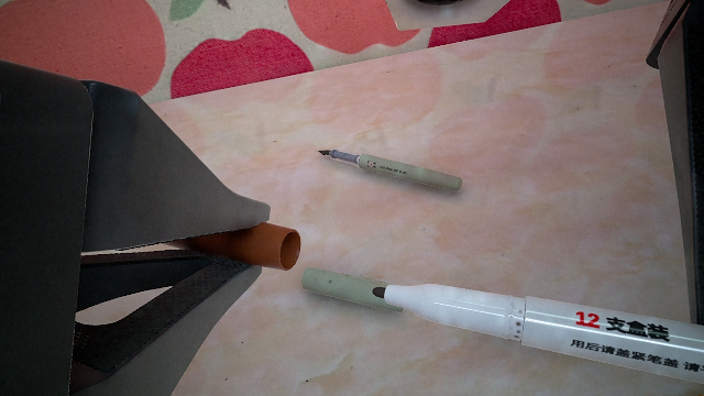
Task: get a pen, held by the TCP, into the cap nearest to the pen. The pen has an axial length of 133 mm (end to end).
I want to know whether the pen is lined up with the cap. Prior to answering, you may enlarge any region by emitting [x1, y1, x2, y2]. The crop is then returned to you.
[260, 56, 600, 396]
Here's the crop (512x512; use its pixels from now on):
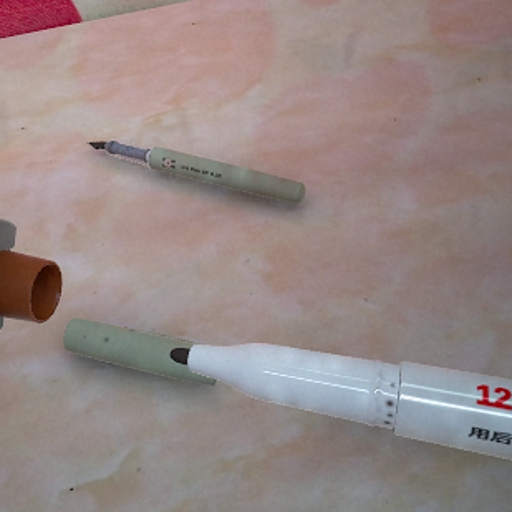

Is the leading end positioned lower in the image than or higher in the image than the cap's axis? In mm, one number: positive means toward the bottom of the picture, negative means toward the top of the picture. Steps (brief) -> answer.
Leading end at (169, 353), cap at (46, 292)
Gap along the axis ≈ 23.3 mm
Pushed straight in, it lands at (41, 323)
Its miss has a component of 31.7 px toward the bottom of the picture
Scale that way ≈ 6.04 px/mm
Offset = 31.7 / 6.04 = 5.2 mm
Answer: 5.2

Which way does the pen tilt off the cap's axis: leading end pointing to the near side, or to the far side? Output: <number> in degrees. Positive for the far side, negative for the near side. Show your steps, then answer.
If it were straight, the pen would be seen about 71° from end-on
It's seen about 74° from end-on
Its tail end leans 74 - 71 = 3° to the far side, so its leading end points to the near side
Answer: -3

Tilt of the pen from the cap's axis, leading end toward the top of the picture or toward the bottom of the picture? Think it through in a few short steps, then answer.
Leading end at (169, 353)
30 mm back along its center line: (374, 392)
If it were straight, that would be at (373, 400)
The difference has a component of 8.0 px toward the top of the picture
At about 7.42 px/mm, that's 8.0 / 7.42 = 1.1 mm
Its tail end leans asin(1.1 / 30) = 2° that way, so its leading end points toward the bottom of the picture
Answer: Down
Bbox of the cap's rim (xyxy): [30, 264, 61, 319]
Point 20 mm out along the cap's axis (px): (155, 315)
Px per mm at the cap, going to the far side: 3.0
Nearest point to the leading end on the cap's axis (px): (175, 319)
